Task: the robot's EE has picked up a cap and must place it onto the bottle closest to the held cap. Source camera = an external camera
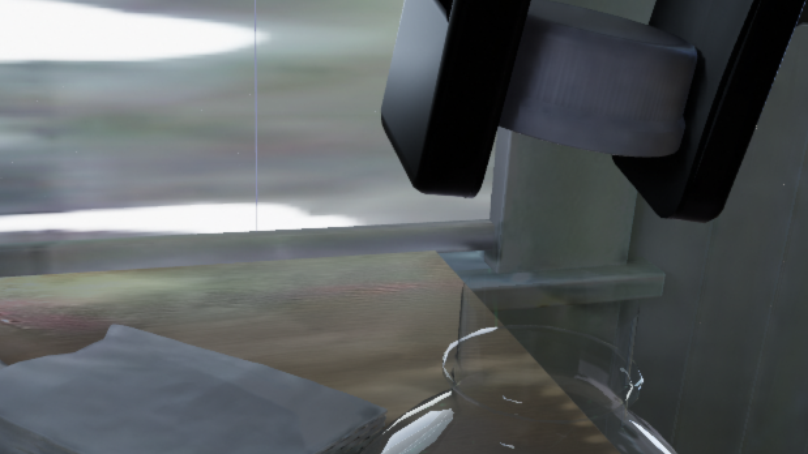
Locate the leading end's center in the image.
(565, 120)
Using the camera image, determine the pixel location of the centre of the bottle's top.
(543, 362)
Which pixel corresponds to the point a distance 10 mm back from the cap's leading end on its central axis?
(585, 37)
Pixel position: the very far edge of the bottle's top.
(548, 321)
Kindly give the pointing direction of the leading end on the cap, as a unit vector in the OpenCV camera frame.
[-0.21, 0.90, 0.38]
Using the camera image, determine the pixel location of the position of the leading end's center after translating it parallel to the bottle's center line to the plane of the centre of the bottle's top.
(537, 368)
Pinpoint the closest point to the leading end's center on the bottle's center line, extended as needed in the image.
(572, 117)
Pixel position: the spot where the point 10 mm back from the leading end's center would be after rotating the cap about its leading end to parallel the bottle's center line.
(574, 36)
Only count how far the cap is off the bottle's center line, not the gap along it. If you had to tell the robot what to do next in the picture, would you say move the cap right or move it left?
I'd say move it right.
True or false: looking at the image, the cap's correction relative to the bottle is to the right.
True
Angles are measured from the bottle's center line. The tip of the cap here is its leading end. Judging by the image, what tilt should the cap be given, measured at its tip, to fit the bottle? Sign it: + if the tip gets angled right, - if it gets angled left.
7.1°
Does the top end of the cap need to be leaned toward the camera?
Yes
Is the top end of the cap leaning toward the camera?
No
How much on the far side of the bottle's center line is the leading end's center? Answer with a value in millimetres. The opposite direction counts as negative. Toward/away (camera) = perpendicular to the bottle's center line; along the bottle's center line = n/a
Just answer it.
-2.0
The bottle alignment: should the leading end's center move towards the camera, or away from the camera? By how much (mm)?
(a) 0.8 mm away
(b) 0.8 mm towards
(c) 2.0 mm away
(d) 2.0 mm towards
c
